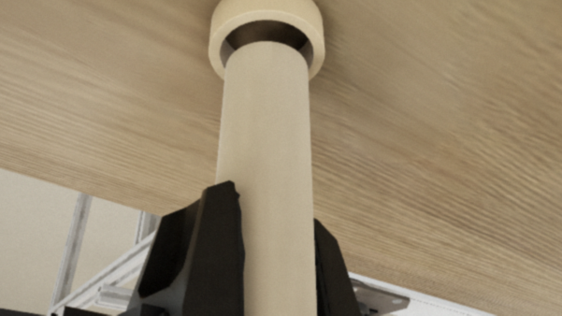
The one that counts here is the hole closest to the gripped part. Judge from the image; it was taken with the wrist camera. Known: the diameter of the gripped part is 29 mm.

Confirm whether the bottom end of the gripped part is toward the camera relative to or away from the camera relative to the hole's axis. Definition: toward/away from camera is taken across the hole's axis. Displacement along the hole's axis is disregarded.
Away

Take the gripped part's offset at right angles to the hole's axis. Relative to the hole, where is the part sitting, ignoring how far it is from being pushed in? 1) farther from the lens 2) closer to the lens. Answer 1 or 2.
1

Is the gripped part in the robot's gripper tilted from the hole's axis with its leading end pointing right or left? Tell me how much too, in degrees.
Right, 1°

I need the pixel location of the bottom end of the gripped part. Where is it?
(266, 71)

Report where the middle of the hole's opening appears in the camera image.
(266, 56)

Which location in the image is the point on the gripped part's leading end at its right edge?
(307, 71)

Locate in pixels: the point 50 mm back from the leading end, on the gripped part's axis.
(263, 196)

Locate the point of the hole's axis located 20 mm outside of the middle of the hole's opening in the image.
(266, 100)

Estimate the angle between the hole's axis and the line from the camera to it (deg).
45°

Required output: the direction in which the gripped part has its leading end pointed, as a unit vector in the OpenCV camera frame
[0.02, -0.83, 0.56]

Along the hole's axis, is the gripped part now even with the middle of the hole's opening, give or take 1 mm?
No

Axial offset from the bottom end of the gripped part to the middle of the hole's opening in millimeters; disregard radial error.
3.3 mm

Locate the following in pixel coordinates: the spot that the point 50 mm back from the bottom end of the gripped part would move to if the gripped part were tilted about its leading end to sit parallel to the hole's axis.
(265, 196)

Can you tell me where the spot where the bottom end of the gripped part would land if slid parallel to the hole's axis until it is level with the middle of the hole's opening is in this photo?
(266, 64)
